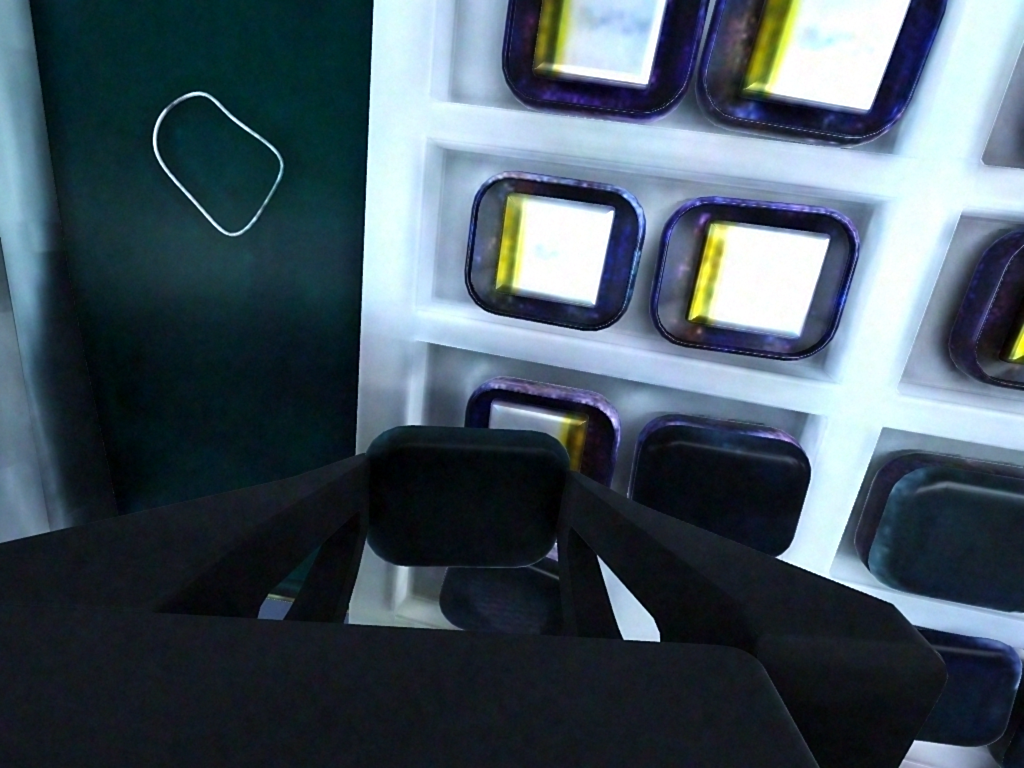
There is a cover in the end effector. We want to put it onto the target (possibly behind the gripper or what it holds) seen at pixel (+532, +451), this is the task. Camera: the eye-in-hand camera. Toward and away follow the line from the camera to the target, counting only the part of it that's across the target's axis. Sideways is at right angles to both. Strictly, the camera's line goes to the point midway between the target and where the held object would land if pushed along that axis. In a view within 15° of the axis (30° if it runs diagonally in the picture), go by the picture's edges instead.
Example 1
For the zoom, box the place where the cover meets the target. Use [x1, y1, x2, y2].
[320, 340, 640, 660]
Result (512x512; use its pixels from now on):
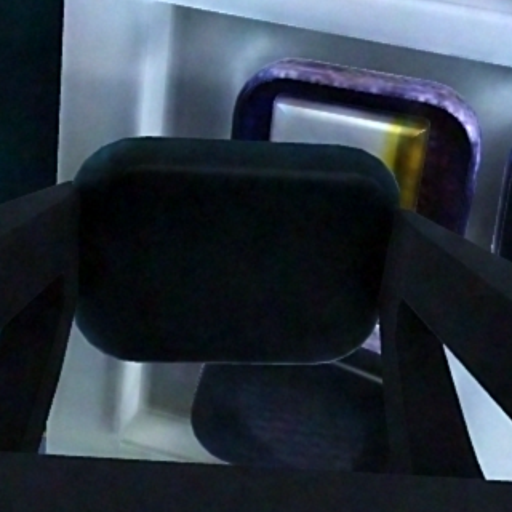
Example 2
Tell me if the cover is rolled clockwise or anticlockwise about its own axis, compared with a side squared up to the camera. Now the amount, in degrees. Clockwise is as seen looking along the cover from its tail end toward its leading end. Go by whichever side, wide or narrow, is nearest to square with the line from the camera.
6 degrees clockwise
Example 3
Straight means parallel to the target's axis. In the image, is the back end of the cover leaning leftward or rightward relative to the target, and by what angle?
Rightward, 19°
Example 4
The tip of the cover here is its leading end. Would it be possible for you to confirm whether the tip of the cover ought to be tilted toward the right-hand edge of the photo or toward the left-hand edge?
It ought to be tilted toward the right-hand edge.
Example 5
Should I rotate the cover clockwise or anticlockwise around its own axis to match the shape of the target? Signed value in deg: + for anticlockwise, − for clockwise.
0
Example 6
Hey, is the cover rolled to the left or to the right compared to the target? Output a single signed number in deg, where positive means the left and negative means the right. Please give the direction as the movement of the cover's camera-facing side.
0
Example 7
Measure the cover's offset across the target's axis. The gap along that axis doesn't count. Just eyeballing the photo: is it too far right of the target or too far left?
It's too far left.
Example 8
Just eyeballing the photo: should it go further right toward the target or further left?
It should go further right.
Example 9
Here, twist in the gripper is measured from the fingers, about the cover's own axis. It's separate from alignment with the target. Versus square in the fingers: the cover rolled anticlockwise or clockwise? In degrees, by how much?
1 degree anticlockwise
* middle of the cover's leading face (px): [234, 255]
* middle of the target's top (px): [340, 178]
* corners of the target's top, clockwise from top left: [272, 97], [430, 126], [407, 257], [257, 226]
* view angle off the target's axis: 25 degrees
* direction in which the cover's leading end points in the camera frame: [-0.10, -0.42, 0.90]
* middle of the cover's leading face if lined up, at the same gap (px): [298, 284]
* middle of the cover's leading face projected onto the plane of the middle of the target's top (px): [291, 156]
